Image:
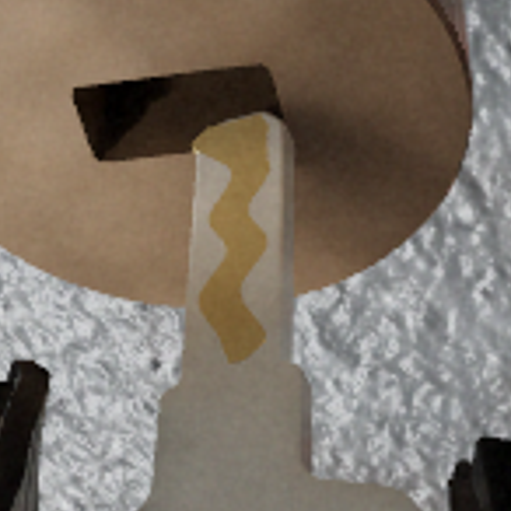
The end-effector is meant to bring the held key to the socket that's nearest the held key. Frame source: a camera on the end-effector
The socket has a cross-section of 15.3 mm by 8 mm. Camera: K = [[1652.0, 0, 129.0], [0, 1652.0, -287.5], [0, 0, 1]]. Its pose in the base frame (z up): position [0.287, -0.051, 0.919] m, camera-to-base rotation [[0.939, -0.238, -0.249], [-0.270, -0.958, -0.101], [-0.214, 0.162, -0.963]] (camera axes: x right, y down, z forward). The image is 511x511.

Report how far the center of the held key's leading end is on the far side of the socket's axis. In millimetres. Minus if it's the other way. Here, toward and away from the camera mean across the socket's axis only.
-0.3
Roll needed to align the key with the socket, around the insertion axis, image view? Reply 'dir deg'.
cw 10
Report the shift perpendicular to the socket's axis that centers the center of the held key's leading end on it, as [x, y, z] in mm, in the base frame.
[-4.6, 1.3, 0.5]
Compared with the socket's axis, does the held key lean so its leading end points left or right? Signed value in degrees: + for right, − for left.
0
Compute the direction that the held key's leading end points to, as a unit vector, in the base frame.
[-0.01, 0.37, -0.93]
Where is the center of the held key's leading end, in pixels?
[243, 126]
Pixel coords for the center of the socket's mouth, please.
[179, 114]
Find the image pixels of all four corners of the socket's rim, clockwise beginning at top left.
[68, 87], [268, 62], [290, 141], [95, 163]
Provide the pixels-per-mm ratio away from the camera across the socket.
9.8
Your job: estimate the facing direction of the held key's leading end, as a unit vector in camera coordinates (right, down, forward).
[0.09, -0.50, 0.86]
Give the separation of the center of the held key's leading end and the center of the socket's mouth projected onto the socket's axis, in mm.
0.9
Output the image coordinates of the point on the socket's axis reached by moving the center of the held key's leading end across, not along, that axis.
[178, 123]
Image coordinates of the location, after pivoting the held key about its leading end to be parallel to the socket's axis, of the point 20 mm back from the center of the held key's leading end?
[231, 351]
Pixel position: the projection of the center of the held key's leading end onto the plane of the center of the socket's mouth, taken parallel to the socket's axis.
[244, 117]
